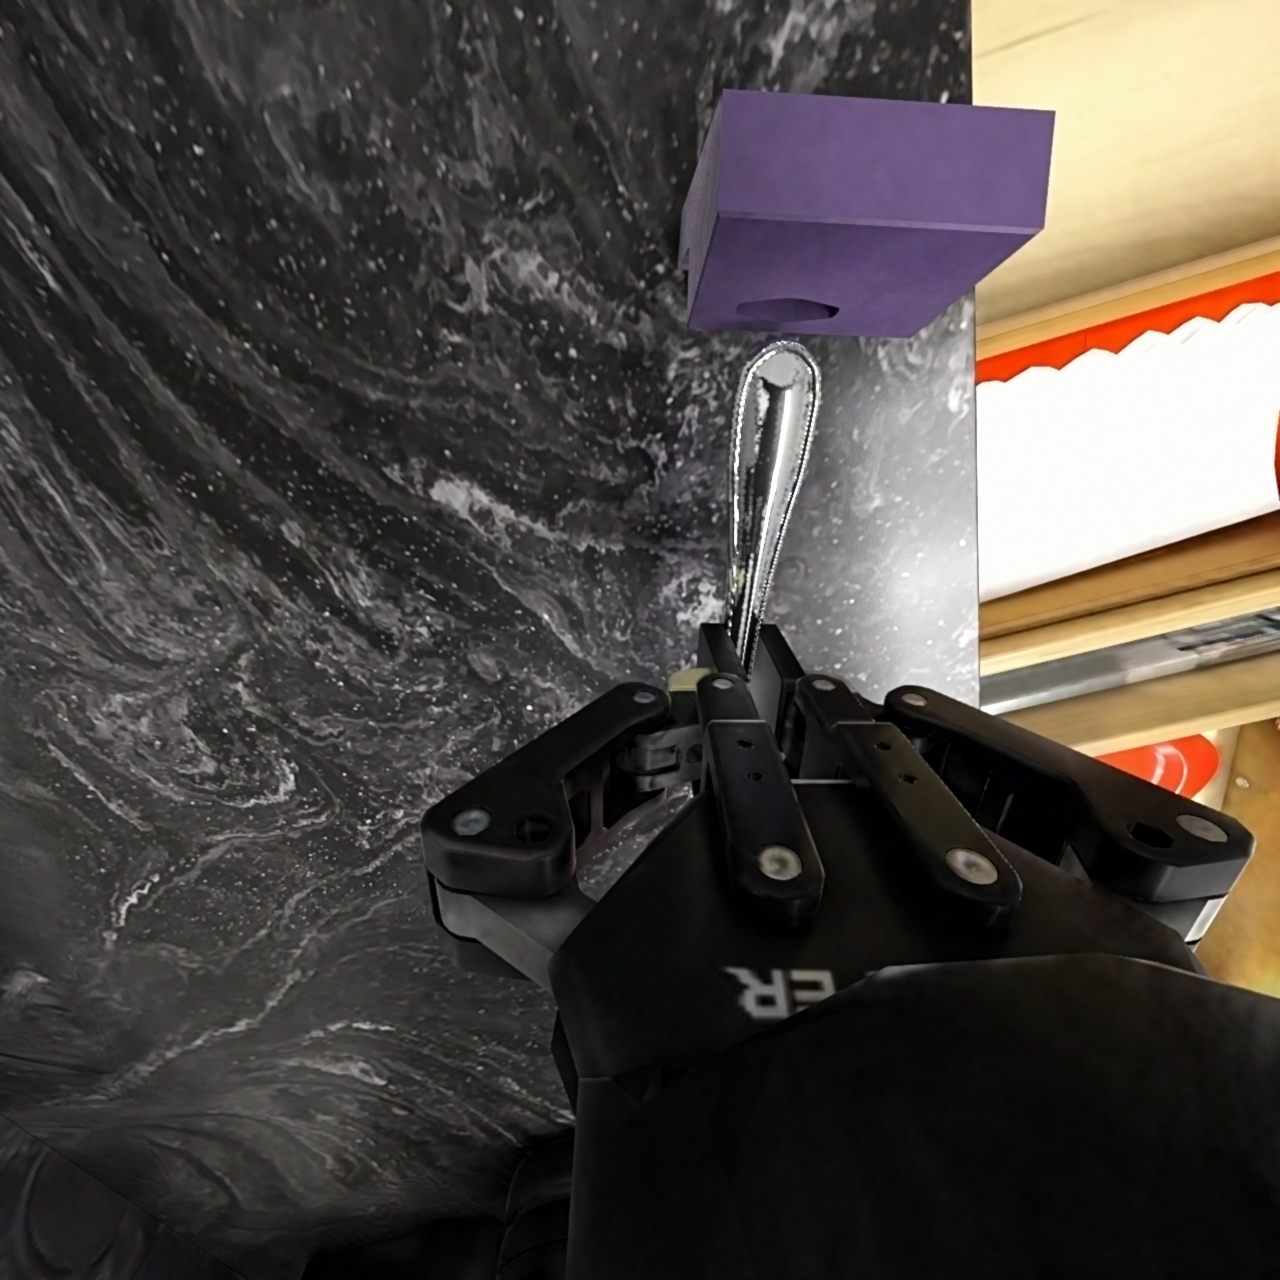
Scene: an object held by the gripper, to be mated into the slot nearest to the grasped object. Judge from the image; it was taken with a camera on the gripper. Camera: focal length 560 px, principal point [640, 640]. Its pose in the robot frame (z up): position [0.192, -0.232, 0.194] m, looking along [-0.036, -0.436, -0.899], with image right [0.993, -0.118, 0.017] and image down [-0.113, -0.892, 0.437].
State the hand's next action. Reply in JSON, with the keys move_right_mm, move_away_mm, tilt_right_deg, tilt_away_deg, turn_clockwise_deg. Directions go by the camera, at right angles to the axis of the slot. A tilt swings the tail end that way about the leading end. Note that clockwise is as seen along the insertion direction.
{"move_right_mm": 0.1, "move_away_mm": 0.2, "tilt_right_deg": 5, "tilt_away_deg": -26, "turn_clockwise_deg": 0}
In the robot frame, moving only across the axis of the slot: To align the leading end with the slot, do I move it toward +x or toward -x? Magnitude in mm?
+x, 0.2 mm
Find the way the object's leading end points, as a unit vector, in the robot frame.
[0.13, 0.98, 0.12]
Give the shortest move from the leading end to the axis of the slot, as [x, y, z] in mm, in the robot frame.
[0.2, -0.1, -0.2]
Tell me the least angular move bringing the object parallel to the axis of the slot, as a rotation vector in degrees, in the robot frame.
[-26, 4, -1]
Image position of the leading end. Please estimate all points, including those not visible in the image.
[784, 338]
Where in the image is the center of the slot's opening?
[786, 310]
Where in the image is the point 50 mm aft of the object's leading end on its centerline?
[755, 550]
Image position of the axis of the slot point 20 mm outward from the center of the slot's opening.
[781, 406]
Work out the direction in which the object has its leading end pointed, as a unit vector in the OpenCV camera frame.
[0.02, -0.84, -0.54]
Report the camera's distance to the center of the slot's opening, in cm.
14.5 cm
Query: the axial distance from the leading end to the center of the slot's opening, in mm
5.7 mm
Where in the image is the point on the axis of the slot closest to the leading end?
[785, 338]
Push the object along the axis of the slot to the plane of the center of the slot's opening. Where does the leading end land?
[786, 310]
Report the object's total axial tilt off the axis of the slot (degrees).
26°
